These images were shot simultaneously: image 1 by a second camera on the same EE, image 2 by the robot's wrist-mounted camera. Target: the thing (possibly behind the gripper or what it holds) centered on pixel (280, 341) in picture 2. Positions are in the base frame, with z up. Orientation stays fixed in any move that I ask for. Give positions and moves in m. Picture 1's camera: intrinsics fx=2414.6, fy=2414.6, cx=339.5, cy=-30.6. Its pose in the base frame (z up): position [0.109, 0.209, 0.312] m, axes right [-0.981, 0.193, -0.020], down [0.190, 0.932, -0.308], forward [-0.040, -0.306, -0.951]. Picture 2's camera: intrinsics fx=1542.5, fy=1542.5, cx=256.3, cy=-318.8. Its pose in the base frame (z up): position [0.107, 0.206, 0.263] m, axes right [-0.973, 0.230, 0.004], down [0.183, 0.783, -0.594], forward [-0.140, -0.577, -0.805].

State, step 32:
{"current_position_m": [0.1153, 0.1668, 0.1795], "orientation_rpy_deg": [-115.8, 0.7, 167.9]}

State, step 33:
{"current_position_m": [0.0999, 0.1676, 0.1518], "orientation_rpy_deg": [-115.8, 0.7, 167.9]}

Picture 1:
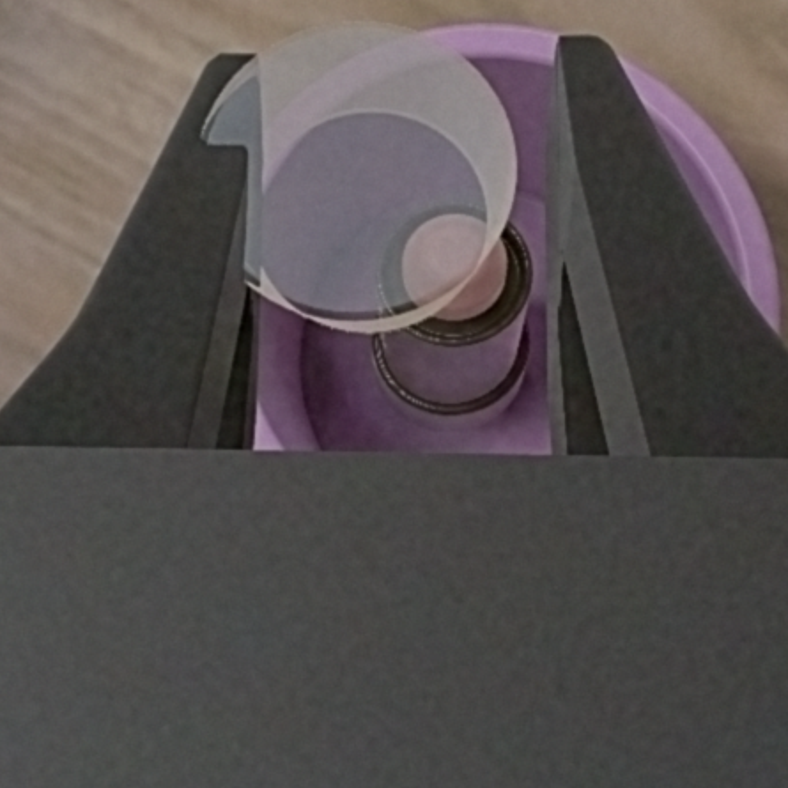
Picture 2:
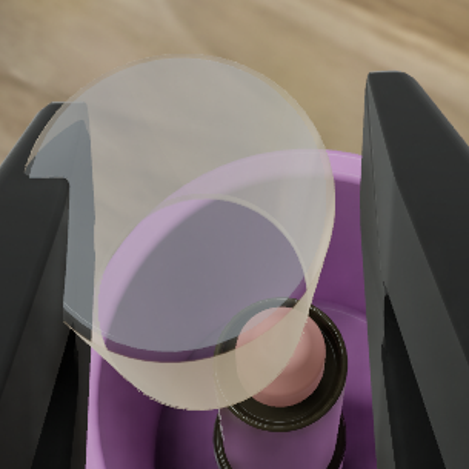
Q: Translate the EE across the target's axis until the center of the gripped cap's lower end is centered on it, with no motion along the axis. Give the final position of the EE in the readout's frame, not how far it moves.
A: [0.0912, 0.1657, 0.1518]
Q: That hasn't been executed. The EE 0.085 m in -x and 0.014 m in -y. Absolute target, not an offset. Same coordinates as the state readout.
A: [0.0149, 0.1536, 0.1518]
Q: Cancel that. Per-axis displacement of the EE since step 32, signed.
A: [-0.0154, 0.0008, -0.0277]
